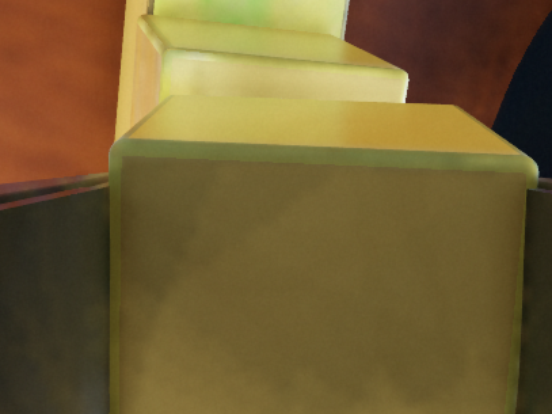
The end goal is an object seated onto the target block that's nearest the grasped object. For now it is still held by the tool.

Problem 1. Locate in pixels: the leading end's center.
(308, 239)
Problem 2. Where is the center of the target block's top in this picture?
(276, 191)
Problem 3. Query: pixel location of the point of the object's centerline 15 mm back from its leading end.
(312, 286)
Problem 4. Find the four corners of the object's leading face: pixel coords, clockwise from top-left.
(163, 89), (466, 104), (443, 379), (157, 367)
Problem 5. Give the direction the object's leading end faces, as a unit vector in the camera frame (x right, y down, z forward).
[-0.01, -0.18, 0.98]
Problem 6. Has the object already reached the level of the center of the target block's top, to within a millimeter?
No
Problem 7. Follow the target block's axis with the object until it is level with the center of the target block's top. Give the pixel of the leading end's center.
(274, 195)
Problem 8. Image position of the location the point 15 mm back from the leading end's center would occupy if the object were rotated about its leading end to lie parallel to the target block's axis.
(356, 300)
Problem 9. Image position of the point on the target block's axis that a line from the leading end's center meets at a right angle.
(311, 235)
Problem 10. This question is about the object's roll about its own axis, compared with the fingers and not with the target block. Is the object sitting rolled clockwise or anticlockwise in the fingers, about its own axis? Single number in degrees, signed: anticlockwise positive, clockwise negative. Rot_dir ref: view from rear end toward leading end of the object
-2
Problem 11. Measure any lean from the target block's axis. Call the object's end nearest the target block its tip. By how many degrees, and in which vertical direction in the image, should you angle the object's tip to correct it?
6° up
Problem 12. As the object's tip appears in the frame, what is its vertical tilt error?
Tip tilted down
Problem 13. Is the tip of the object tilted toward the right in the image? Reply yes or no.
yes
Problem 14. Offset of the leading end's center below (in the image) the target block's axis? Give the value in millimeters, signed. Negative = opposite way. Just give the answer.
0.4
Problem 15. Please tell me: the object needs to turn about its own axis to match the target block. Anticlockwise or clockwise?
Clockwise
